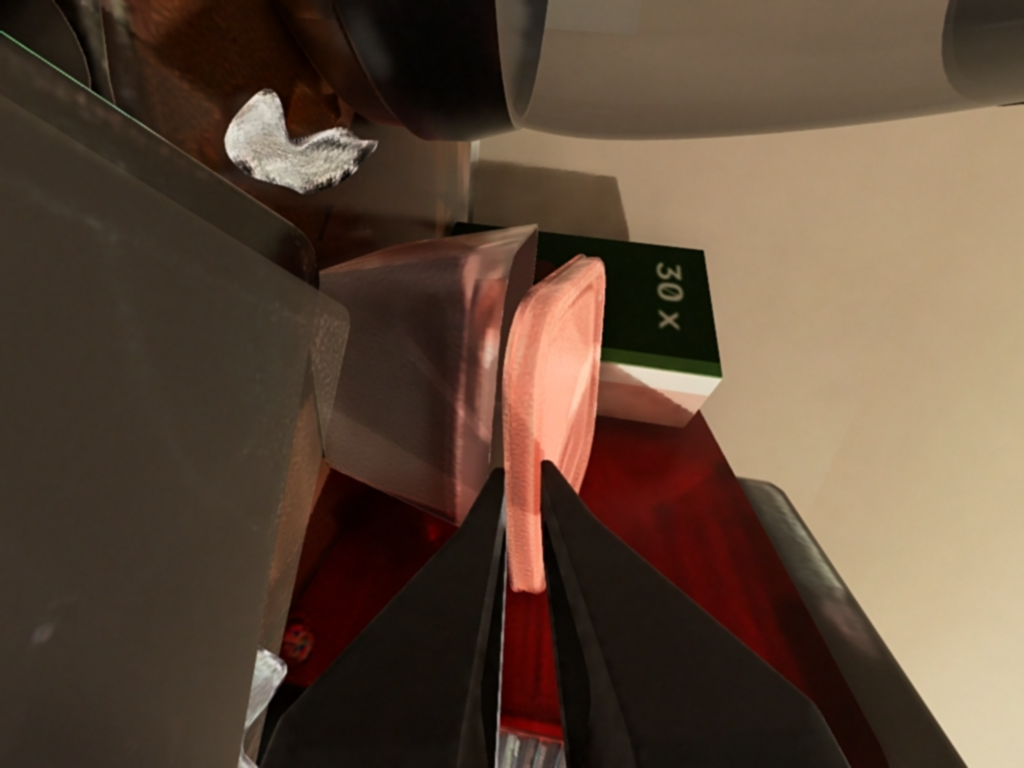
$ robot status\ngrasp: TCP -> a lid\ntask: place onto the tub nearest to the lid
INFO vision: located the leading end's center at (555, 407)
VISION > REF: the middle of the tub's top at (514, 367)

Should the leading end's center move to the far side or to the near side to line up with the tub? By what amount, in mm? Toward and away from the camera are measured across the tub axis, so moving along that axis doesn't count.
Can't tell exactly from this view: probably between 14 mm to the near side and 4 mm to the far side. I'd look again from closer, or from another side.
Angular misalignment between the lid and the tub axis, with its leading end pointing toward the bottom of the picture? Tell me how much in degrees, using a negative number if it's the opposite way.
1
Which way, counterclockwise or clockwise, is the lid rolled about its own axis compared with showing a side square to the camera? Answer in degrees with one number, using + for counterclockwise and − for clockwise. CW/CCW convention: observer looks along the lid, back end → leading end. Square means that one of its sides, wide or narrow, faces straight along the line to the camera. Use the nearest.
29
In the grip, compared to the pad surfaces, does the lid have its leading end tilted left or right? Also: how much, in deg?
70° left
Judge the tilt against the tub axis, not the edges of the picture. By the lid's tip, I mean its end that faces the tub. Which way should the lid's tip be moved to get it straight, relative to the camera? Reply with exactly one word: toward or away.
toward
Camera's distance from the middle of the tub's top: 15.5 cm
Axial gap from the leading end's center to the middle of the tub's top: 18 mm
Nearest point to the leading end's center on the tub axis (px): (560, 373)
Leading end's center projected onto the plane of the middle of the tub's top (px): (510, 400)
